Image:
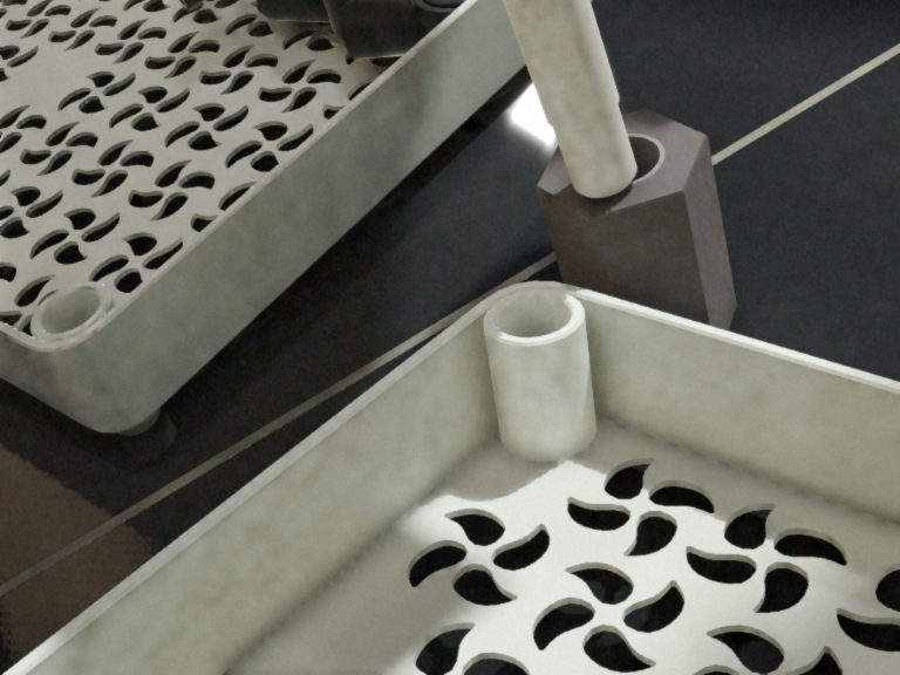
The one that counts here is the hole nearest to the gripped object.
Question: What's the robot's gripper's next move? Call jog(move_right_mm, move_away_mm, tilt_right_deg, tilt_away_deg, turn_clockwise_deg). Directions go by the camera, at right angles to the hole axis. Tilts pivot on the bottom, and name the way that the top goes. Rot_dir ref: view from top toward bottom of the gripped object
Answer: jog(3.6, 6.1, 4, -1, 0)
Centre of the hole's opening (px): (620, 160)
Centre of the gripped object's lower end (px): (606, 179)
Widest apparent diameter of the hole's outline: 79 px
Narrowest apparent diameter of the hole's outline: 46 px
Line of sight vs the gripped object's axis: 55°
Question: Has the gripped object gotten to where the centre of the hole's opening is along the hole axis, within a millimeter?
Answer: Yes
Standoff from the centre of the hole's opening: 0.8 mm
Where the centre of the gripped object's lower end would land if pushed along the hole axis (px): (606, 182)
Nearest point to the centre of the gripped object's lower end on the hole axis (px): (620, 157)
